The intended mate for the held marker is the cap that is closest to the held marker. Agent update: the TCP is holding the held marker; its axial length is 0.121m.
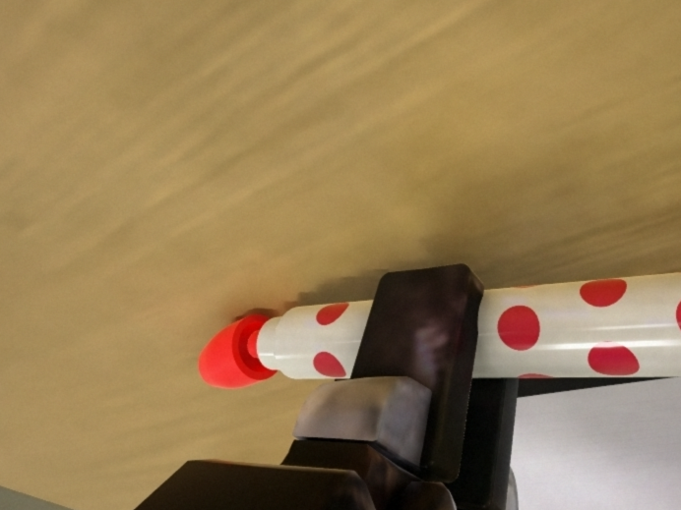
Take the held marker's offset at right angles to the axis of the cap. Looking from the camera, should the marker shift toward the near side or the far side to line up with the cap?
Far side
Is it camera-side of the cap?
Yes.
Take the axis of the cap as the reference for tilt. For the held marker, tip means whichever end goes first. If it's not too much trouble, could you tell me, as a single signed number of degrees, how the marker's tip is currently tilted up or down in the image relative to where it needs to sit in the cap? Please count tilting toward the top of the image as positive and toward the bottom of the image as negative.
+14°
